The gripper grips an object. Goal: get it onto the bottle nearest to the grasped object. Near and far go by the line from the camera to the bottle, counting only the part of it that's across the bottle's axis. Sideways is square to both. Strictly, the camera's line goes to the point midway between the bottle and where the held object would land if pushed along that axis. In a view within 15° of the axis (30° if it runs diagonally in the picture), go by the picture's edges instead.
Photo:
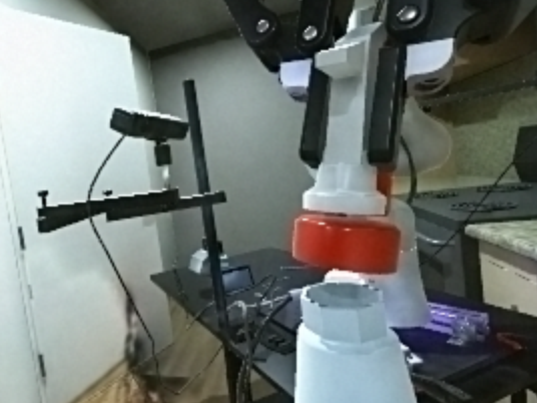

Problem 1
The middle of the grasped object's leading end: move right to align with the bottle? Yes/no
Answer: No

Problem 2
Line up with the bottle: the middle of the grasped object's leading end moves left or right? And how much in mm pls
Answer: Left, 1.5 mm

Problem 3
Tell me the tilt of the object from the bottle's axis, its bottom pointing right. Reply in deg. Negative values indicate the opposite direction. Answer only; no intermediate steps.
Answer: -10

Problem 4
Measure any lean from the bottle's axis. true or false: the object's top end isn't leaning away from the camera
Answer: false

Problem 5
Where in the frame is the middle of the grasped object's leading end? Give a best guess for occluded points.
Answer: [341, 261]

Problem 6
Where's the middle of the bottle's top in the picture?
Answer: [340, 294]

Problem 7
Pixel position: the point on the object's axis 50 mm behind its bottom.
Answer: [353, 121]

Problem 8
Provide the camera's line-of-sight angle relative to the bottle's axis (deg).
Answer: 69°

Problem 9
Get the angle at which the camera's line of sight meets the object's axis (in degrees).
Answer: 80°

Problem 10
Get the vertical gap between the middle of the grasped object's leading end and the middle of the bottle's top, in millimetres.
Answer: 11.7 mm

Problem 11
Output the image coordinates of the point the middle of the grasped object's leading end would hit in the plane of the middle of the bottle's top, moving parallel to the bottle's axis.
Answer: [345, 292]

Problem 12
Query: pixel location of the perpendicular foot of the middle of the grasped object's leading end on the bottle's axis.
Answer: [337, 262]

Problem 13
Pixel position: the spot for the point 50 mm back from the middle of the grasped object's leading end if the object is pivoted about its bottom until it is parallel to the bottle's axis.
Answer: [325, 122]
